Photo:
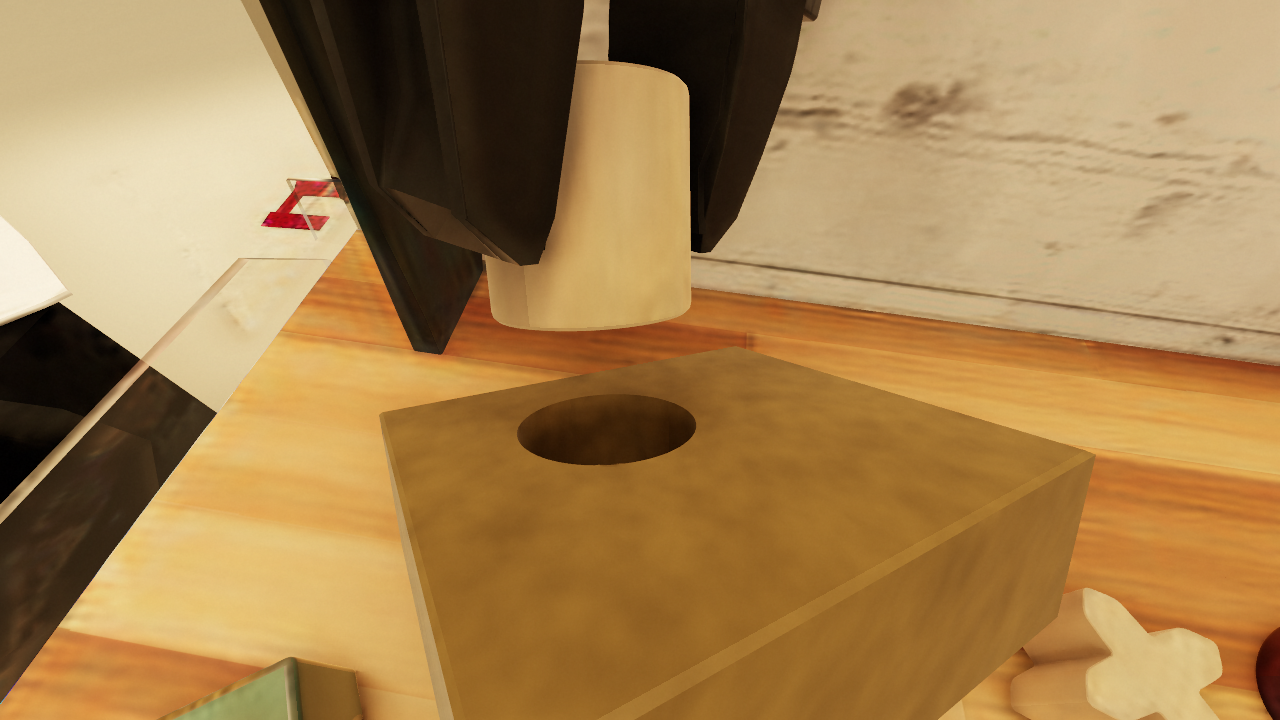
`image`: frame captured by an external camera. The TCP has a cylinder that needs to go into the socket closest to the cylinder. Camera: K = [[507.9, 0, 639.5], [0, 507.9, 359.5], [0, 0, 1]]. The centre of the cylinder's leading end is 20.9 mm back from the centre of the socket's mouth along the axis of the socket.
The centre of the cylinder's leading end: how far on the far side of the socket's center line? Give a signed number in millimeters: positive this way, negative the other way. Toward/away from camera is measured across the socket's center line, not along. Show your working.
Leading end at (593, 312), socket at (607, 423)
Gap along the axis ≈ 20.9 mm
Pushed straight in, it lands at (599, 441)
Its miss has a component of 17.1 px towards the camera
Scale that way ≈ 2.42 px/mm
Offset = 17.1 / 2.42 = 7.1 mm
Final answer: -7.1
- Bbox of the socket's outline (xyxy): [517, 394, 695, 465]
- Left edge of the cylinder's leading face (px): (494, 317)
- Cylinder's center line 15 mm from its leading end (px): (586, 207)
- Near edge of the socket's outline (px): (610, 464)
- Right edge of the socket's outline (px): (694, 418)
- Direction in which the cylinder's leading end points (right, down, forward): [0.04, 0.96, 0.26]
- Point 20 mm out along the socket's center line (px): (602, 309)
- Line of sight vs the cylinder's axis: 80°
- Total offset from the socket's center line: 7.2 mm
